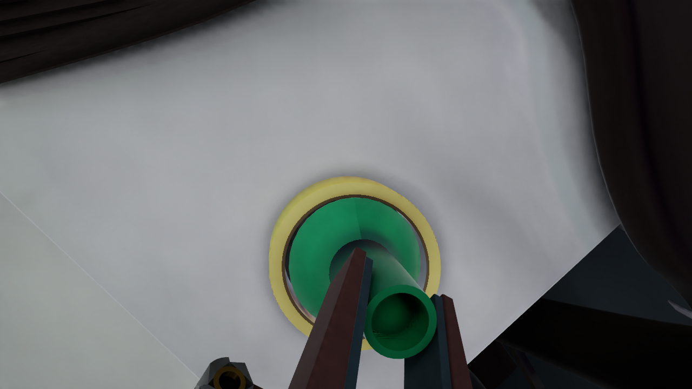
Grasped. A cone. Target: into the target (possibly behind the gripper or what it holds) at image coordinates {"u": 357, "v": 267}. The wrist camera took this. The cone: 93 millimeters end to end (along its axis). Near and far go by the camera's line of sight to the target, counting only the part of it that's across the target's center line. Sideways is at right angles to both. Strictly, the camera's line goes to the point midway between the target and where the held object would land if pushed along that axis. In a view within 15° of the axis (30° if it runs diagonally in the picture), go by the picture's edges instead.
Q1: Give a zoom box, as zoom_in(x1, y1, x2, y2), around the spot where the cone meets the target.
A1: zoom_in(220, 80, 470, 330)
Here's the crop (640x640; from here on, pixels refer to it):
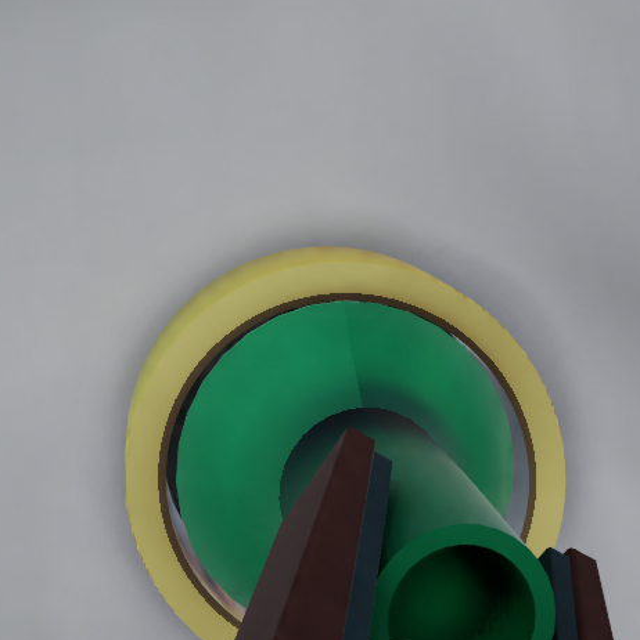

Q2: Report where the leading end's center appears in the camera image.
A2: [346, 468]

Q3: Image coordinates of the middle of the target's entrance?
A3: [352, 479]

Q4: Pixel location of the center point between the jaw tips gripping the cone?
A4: [434, 556]

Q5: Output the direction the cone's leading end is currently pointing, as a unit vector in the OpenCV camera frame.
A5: [-0.12, -0.04, 0.99]

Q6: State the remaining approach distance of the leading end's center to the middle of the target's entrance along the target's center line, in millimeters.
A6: 5.7 mm

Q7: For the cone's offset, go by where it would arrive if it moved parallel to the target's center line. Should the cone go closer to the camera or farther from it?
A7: Farther

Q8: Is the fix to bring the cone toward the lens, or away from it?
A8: Away from the lens, 4.6 mm.

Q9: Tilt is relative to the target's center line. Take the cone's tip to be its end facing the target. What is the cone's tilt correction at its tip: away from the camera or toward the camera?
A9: The tip needs 2.0° toward the camera.

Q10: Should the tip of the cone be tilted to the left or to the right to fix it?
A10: The tip should be tilted to the right.

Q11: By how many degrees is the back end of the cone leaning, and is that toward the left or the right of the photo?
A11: 1.6°, toward the right.
